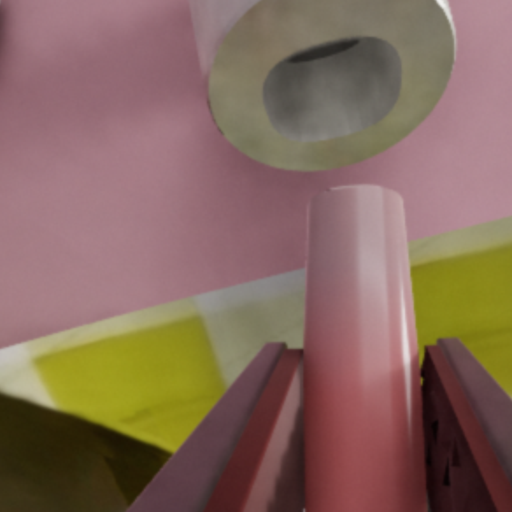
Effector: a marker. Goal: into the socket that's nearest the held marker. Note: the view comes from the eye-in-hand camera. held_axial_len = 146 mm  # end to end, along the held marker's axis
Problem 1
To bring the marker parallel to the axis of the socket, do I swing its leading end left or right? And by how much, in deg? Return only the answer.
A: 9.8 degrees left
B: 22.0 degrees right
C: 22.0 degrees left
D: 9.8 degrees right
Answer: A
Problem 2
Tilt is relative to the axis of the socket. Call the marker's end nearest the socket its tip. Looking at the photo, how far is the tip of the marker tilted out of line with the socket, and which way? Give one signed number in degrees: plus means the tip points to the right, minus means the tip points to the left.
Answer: 9.8°
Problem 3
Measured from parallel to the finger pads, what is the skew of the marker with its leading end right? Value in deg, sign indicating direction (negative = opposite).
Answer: -0.7
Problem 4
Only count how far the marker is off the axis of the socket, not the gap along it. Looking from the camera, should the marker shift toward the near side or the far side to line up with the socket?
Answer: Near side
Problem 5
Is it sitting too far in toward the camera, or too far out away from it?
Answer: Too far out away from it
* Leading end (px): (355, 201)
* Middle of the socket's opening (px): (333, 96)
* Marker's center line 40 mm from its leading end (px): (363, 436)
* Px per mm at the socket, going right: 6.2
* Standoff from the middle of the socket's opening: 1.51 cm
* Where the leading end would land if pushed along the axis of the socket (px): (337, 121)
